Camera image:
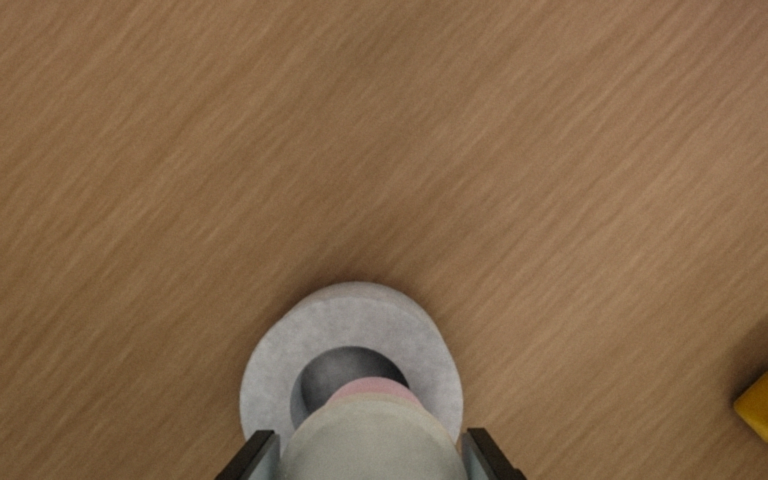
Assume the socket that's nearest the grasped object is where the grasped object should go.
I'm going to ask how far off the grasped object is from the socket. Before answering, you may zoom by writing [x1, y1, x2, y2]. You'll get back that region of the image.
[200, 170, 510, 480]
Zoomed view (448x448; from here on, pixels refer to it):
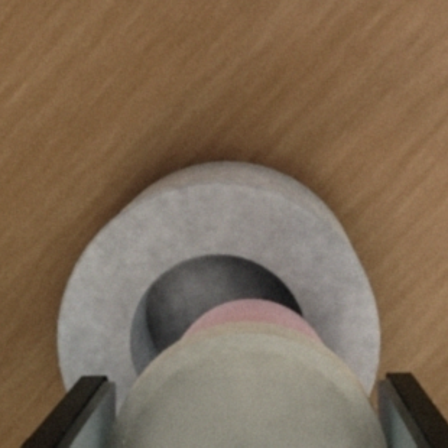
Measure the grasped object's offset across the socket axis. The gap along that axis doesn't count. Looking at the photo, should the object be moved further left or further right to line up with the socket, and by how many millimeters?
Further left, 10.2 mm
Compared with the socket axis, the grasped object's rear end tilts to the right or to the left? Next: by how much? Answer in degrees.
0°
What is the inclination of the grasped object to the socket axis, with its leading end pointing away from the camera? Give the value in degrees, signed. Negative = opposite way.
6
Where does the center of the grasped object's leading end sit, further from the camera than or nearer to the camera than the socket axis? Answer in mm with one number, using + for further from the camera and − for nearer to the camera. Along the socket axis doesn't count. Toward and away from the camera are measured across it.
7.0
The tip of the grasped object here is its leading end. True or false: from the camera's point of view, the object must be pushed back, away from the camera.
False
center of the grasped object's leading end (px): (250, 381)
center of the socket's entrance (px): (218, 341)
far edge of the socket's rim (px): (208, 428)
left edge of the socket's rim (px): (130, 331)
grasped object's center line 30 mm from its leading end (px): (248, 432)
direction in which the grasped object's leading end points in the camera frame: [-0.01, 0.06, 1.00]
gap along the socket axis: 6.3 mm
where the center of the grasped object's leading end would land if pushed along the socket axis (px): (251, 370)
